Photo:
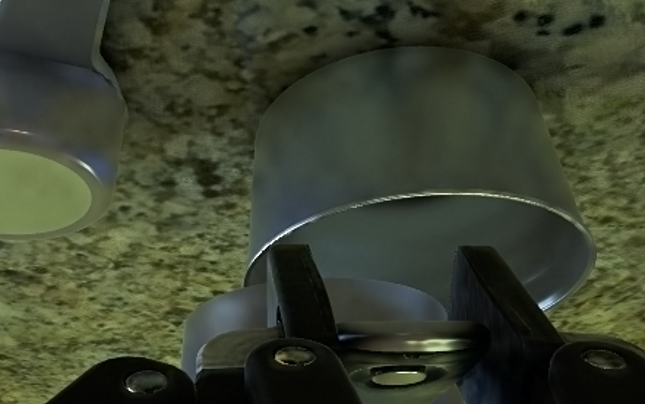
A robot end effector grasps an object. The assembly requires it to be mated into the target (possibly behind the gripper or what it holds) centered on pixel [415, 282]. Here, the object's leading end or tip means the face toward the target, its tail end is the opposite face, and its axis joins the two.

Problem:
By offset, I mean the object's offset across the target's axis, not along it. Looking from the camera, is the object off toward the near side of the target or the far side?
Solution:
Far side

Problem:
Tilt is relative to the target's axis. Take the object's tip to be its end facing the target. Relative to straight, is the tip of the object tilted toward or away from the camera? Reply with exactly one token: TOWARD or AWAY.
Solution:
TOWARD

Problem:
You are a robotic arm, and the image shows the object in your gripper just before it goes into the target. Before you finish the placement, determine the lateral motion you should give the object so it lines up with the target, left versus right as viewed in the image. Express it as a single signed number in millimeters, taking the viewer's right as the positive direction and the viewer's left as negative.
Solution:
+26.3 mm

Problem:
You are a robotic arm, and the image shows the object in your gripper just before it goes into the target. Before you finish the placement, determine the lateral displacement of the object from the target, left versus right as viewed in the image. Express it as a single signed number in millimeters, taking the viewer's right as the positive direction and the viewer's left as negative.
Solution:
-26.3 mm

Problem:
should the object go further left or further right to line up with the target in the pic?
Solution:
further right
